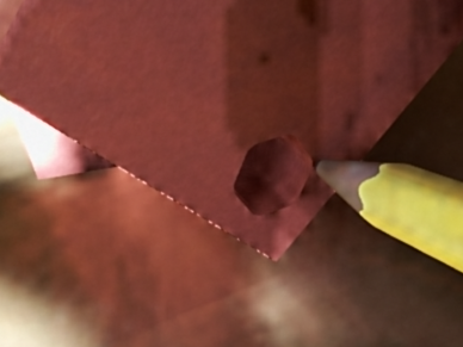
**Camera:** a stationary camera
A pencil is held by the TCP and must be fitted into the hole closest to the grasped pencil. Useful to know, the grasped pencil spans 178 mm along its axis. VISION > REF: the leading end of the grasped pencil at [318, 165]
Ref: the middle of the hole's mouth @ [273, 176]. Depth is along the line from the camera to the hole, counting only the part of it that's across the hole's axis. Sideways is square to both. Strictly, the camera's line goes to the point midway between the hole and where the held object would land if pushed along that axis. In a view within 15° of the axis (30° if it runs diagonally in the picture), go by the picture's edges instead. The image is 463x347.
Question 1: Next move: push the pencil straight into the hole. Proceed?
Not yet. Tilt the pencil's rear end 7° down in the image and 7° farther from the camera, pivoting on its leading end. Move the pencil 4.9 mm down in the image and 4.1 mm closer to the camera. Then guide it straight in.
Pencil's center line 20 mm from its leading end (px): [409, 204]
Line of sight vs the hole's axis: 35°
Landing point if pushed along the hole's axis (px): [315, 163]
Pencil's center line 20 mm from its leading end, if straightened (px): [405, 231]
